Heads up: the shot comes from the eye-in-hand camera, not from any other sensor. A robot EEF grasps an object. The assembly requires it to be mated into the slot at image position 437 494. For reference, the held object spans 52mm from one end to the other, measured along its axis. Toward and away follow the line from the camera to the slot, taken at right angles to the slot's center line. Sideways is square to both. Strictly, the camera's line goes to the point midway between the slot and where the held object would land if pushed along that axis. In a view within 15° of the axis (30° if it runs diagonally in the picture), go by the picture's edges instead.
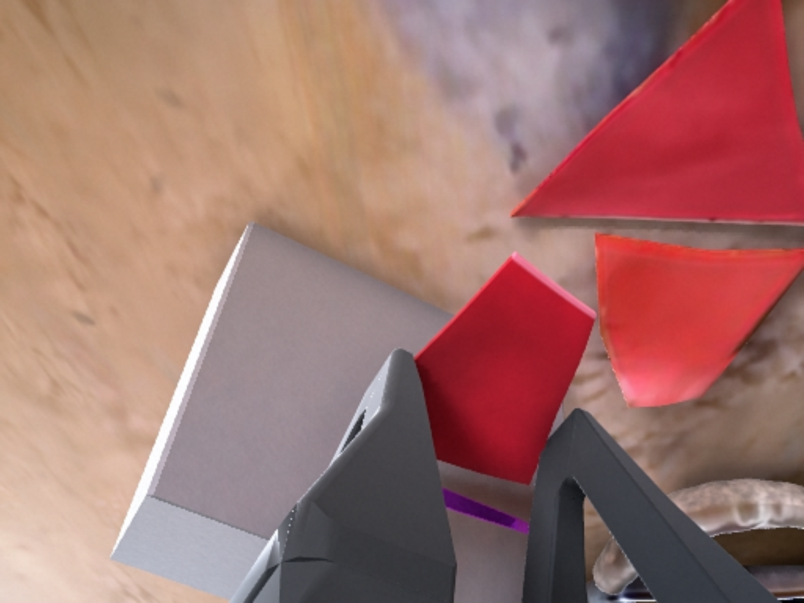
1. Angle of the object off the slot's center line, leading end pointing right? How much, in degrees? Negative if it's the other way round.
8
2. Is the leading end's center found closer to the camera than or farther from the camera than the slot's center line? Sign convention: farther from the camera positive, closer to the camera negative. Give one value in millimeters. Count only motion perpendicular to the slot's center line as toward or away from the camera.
-6
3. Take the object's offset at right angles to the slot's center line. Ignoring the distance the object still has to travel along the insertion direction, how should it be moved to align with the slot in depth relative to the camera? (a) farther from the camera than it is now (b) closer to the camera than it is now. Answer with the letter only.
a
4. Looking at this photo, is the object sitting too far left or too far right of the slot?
It's sitting too far left.
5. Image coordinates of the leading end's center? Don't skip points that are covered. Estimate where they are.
[440, 459]
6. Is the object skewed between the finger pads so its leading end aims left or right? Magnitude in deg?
right, 4 degrees
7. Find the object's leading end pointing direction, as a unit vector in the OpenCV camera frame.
[-0.39, 0.75, 0.53]
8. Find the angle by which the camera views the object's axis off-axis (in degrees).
50 degrees
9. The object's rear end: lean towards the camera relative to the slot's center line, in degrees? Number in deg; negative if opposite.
-3
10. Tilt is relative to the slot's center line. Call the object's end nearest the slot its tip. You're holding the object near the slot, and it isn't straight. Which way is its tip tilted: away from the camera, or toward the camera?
toward
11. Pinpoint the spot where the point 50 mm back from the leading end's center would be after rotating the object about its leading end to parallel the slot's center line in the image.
[578, 308]
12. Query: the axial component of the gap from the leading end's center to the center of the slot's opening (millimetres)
15 mm
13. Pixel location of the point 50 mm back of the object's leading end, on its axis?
[552, 279]
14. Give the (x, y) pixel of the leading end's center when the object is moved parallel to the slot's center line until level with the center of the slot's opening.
[407, 494]
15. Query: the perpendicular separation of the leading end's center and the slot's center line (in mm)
8 mm
